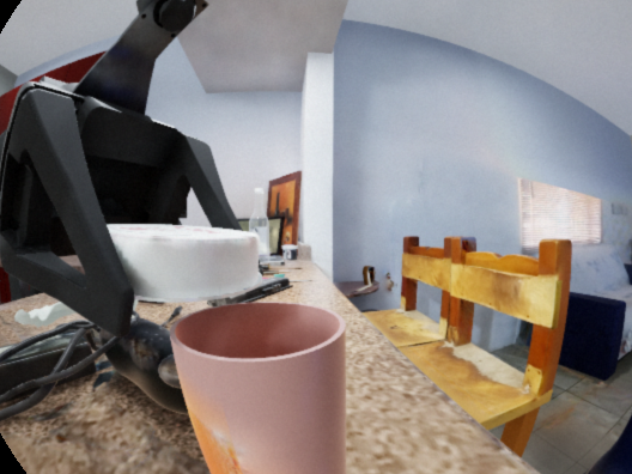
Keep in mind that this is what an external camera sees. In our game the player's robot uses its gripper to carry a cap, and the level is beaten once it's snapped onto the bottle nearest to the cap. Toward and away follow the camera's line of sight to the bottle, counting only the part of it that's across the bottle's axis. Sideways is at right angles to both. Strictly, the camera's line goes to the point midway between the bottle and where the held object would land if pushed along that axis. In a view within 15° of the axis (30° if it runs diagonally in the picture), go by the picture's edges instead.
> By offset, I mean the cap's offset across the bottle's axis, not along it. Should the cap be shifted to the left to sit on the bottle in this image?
No
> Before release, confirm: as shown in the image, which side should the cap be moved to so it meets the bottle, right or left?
Right
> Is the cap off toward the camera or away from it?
away
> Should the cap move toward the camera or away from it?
toward
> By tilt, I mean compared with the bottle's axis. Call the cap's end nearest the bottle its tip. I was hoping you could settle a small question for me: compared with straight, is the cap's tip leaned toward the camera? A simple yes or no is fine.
No
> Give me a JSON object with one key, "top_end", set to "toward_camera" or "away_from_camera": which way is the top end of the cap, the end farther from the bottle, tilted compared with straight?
{"top_end": "toward_camera"}
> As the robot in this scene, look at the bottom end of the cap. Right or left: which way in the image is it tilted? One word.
left
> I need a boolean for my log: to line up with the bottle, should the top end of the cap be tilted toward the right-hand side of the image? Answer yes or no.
no
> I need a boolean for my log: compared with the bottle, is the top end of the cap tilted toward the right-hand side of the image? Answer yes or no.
yes
